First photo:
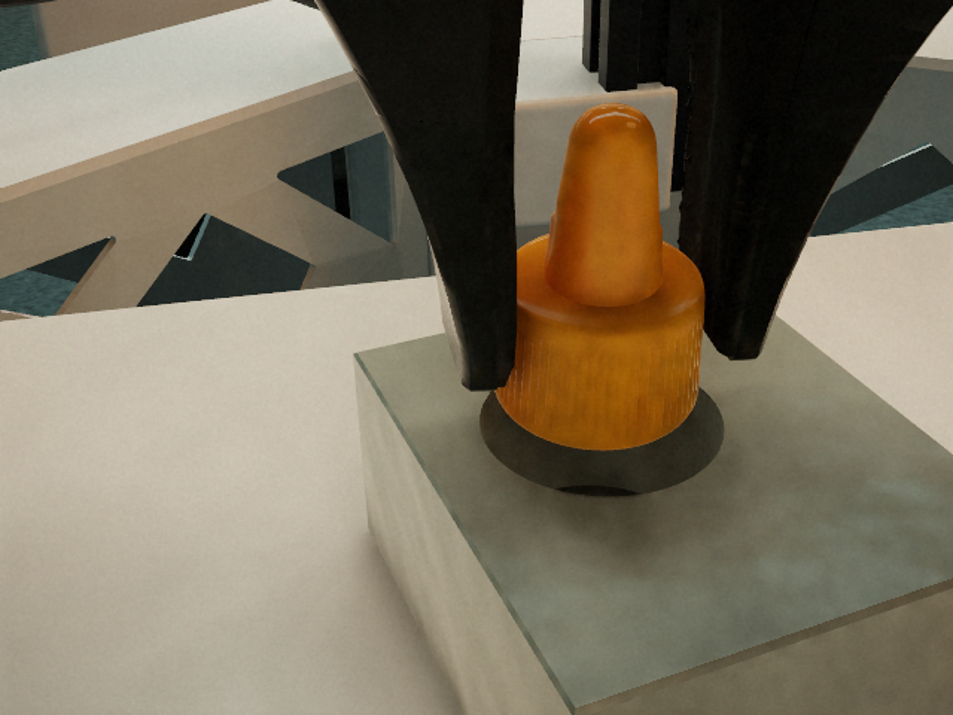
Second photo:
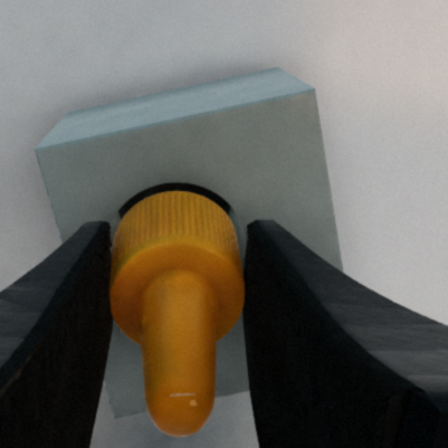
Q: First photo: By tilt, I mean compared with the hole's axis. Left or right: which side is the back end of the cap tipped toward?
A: Right
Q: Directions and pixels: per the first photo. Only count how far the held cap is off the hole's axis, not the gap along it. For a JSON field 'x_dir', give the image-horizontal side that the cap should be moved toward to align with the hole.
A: right
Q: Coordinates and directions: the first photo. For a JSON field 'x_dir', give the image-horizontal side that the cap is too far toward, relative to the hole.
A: left
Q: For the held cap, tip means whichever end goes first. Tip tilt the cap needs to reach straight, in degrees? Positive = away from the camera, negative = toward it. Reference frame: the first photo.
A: -4.8°
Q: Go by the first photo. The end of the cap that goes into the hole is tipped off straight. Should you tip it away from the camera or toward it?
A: toward
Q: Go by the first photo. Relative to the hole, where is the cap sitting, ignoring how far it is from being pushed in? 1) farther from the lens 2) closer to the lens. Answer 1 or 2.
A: 1
